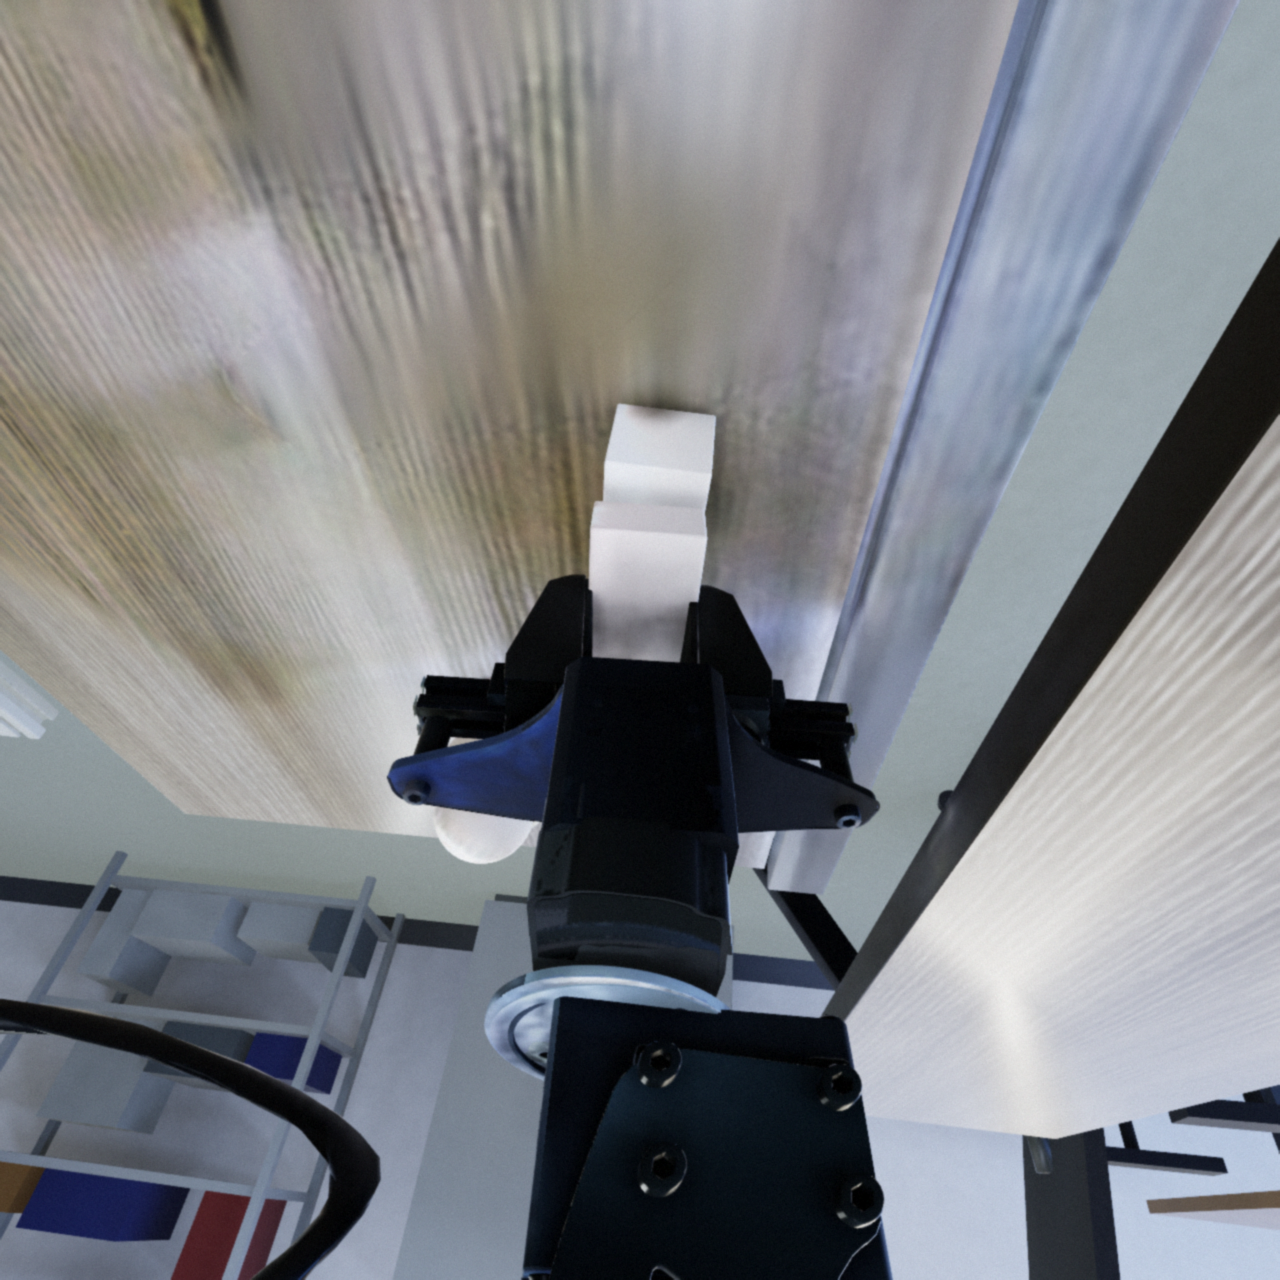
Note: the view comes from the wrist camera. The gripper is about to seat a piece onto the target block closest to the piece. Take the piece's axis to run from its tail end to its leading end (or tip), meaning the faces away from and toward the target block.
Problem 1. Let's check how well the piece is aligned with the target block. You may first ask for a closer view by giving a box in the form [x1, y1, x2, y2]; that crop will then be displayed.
[510, 390, 860, 740]
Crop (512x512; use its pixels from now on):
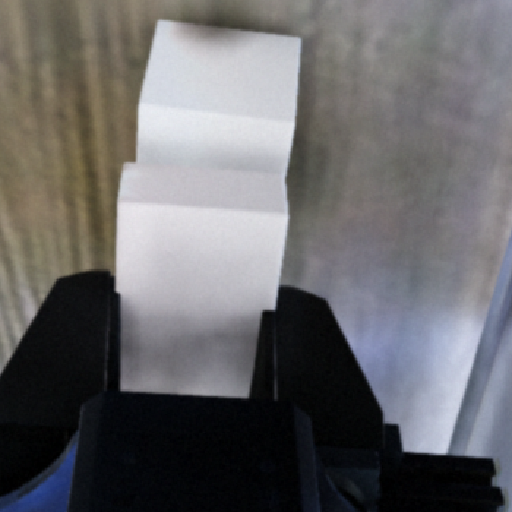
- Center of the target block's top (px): (203, 231)
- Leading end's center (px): (193, 301)
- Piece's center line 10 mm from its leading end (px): (191, 331)
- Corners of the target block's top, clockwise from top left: (139, 105), (295, 125), (255, 333), (128, 316)
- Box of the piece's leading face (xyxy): [116, 160, 285, 418]

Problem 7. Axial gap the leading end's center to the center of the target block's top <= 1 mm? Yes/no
No
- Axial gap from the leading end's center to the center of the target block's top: 0.0198 m
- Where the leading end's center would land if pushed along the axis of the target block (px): (203, 231)

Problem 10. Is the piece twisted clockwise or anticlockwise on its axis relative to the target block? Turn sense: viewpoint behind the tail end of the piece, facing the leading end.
Anticlockwise

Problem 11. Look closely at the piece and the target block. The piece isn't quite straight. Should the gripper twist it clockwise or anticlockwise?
clockwise

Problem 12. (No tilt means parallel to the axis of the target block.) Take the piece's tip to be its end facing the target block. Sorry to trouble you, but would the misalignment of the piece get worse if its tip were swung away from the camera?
Yes

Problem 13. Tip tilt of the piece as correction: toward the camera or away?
As correction, the tip should be tilted 12° toward the camera.

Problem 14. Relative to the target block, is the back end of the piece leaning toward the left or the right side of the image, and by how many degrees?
Toward the right side, 3 degrees

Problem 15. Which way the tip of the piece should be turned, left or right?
It should be turned to the right.
